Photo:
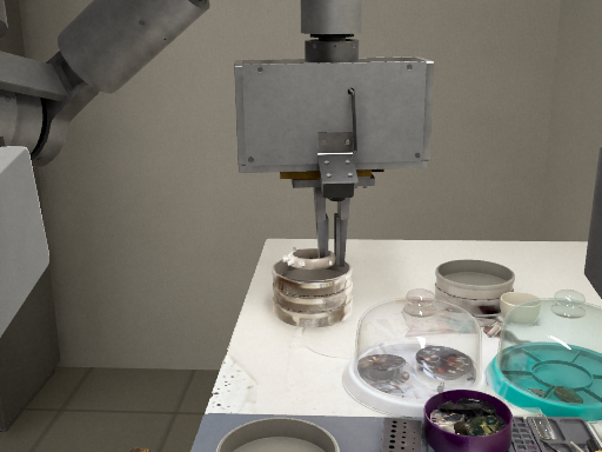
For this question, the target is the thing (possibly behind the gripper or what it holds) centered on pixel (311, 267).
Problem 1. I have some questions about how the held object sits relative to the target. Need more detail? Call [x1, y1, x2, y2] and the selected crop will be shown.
[240, 220, 360, 340]
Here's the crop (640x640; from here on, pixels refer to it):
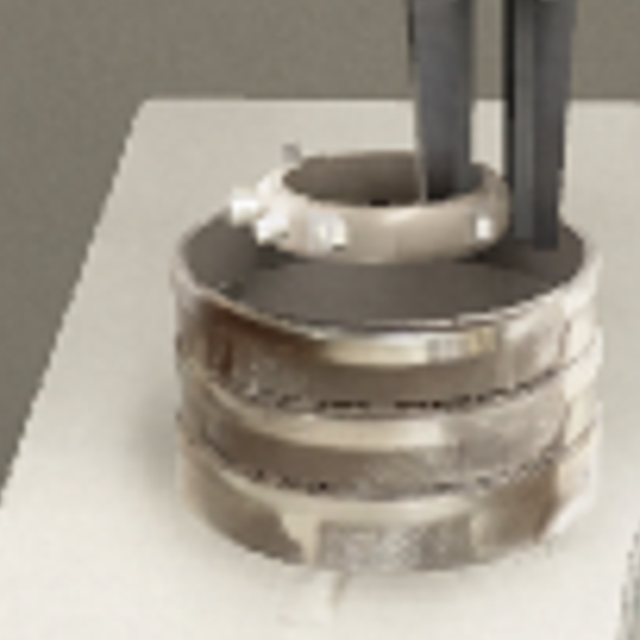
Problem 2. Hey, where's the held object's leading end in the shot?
(383, 233)
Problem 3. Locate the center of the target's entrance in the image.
(384, 251)
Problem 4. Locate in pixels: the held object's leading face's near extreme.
(384, 268)
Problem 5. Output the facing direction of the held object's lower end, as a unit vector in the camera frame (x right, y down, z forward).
[0.01, 0.98, 0.22]
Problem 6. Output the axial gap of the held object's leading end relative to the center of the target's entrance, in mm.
2.9
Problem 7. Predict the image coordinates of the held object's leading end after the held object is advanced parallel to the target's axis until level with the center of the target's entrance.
(383, 250)
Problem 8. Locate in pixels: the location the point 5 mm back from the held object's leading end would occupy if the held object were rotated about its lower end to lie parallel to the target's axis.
(383, 203)
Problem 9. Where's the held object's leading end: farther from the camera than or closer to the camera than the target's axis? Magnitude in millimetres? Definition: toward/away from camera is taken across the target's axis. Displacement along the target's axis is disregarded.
Can't tell exactly from this view: probably between 4.0 mm closer and 9.0 mm farther. I'd look again from closer, or from another side.
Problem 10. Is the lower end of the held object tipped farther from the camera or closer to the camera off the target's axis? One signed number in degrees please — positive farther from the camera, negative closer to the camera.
-4
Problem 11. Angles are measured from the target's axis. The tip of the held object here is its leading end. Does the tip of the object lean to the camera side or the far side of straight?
It leans to the camera side, by 4°.
